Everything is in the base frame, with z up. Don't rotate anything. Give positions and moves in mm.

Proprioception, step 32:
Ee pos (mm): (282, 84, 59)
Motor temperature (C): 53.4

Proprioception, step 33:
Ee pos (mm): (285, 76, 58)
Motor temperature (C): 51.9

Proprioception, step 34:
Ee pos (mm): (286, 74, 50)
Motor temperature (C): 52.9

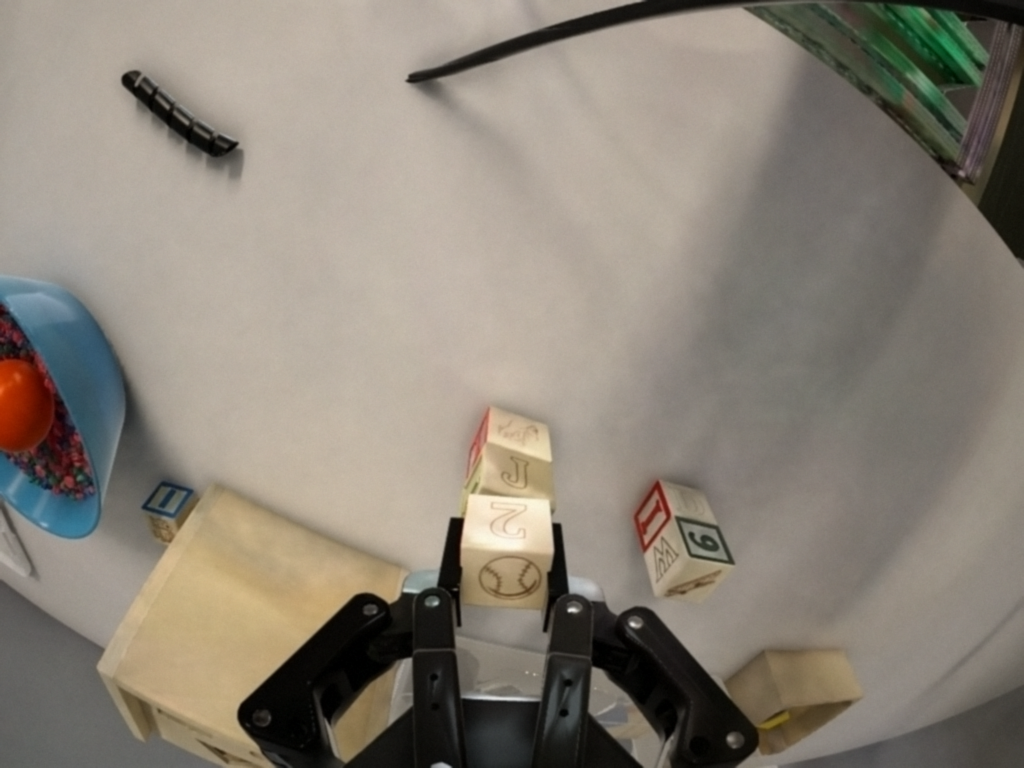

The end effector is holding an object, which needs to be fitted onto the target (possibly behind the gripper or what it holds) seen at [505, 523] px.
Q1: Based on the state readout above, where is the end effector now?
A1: (286, 74, 50)
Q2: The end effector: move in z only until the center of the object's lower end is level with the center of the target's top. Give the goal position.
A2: (286, 74, 46)
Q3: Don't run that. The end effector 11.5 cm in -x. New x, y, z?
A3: (171, 74, 50)
